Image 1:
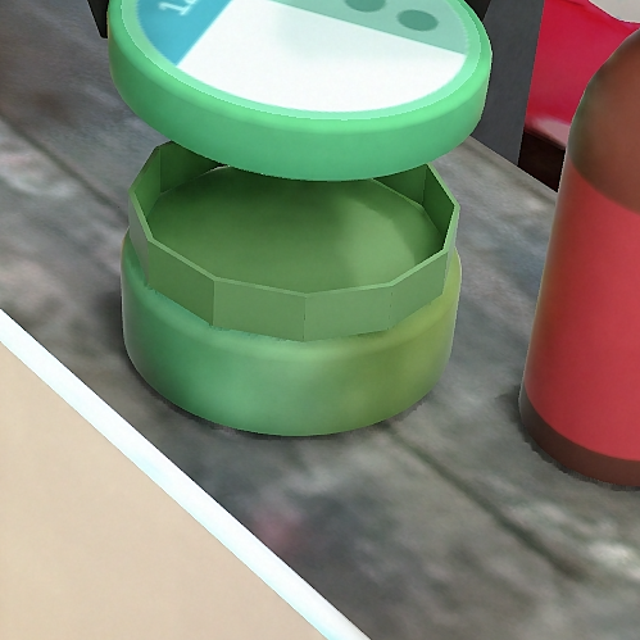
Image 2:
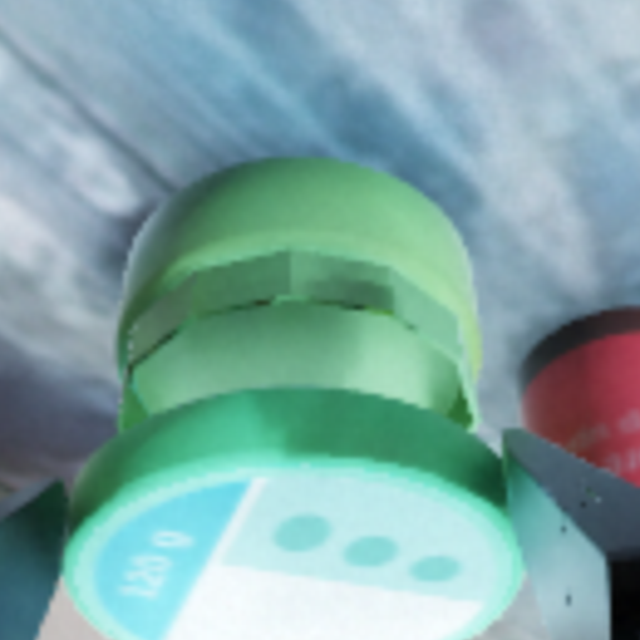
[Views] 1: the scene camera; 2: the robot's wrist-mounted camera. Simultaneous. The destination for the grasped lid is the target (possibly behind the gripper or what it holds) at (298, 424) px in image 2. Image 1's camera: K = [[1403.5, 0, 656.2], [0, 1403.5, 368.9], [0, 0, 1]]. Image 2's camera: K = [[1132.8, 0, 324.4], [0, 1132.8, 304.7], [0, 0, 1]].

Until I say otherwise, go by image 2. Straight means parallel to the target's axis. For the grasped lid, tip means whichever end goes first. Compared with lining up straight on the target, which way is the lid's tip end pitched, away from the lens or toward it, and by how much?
Toward the lens, 3°
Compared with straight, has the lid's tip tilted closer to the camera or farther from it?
Closer to the camera.
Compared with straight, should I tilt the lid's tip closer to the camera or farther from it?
Farther from the camera.
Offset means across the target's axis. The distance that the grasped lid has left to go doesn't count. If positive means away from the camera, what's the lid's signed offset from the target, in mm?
-8.2 mm
